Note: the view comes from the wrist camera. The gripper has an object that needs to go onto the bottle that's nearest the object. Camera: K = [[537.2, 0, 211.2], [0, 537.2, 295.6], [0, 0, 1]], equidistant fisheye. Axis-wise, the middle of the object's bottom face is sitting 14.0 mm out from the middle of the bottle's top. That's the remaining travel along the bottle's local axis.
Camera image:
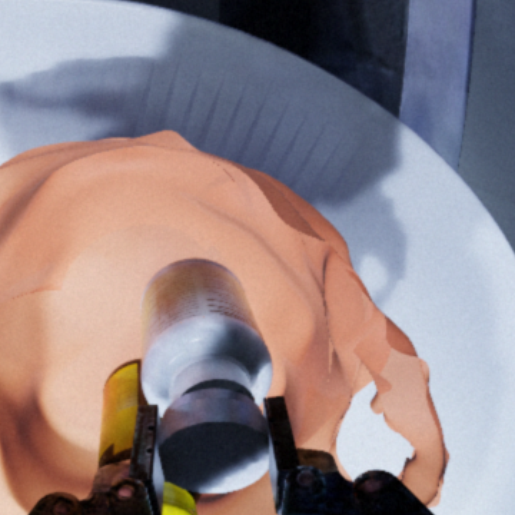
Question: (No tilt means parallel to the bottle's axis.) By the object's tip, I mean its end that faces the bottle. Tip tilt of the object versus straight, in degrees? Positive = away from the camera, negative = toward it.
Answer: -7.3°
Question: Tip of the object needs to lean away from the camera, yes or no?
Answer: Yes
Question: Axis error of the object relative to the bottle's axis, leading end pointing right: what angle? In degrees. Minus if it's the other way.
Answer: 5.6
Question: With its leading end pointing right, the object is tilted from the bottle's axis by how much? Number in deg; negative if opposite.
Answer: 5.6
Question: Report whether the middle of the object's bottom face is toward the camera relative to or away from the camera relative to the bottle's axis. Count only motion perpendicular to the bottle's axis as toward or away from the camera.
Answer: toward
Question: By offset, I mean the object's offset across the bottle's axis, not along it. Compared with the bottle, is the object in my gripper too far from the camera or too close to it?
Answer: It's too close to the camera.
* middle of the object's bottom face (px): (212, 425)
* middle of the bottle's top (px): (215, 413)
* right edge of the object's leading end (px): (263, 418)
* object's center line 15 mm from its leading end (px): (214, 457)
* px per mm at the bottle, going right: 2.6
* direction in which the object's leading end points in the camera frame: [-0.04, -0.56, 0.83]
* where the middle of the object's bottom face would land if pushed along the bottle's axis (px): (208, 401)
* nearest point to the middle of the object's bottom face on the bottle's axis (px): (220, 436)
